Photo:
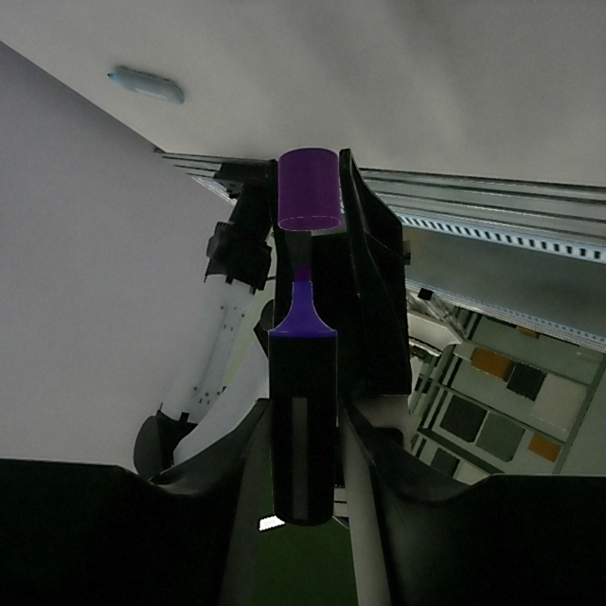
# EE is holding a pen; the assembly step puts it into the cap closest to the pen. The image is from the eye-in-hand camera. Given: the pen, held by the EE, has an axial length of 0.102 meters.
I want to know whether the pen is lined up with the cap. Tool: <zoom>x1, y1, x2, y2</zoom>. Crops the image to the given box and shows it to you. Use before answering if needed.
<zoom>210, 160, 380, 330</zoom>
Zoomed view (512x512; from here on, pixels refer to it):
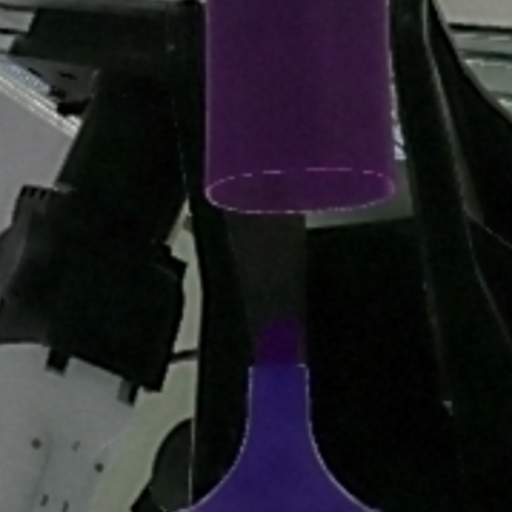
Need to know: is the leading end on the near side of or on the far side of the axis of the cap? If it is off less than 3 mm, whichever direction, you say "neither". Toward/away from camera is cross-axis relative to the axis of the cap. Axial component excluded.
near side
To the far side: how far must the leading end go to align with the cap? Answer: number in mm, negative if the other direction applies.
6.9
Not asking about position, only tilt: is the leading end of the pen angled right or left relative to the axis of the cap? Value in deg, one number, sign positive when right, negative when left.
1
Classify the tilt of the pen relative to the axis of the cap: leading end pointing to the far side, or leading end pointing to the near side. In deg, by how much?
near side, 10 deg
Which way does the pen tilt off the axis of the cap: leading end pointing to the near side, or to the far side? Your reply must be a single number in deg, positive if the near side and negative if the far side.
10
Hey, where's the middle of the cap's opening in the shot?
(300, 192)
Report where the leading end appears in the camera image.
(279, 315)
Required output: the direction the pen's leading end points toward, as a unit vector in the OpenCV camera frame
[0.00, -1.00, -0.01]
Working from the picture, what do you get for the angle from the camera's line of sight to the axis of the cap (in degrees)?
68 deg
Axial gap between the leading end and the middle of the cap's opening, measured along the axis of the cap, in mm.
19.9 mm
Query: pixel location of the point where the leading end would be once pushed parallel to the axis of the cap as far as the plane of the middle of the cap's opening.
(277, 173)
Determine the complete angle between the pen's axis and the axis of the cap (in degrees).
10 deg
